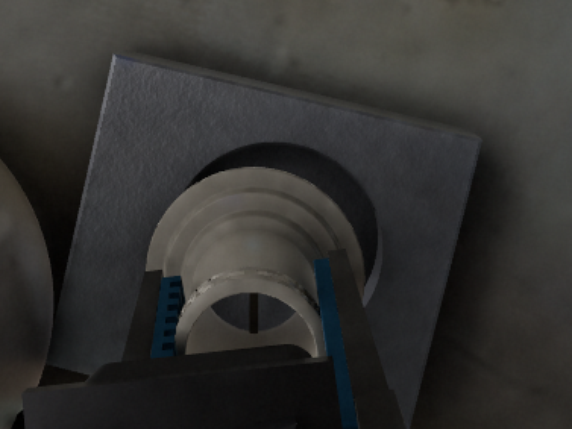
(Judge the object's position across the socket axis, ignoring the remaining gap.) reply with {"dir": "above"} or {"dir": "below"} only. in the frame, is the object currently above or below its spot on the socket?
{"dir": "below"}

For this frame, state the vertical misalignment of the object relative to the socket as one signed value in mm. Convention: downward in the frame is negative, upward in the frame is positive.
-0.6 mm

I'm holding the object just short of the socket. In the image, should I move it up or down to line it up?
up

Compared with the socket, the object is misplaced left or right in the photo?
Left

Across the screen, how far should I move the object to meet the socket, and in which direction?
4.8 mm to the right

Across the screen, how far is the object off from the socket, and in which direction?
4.8 mm to the left
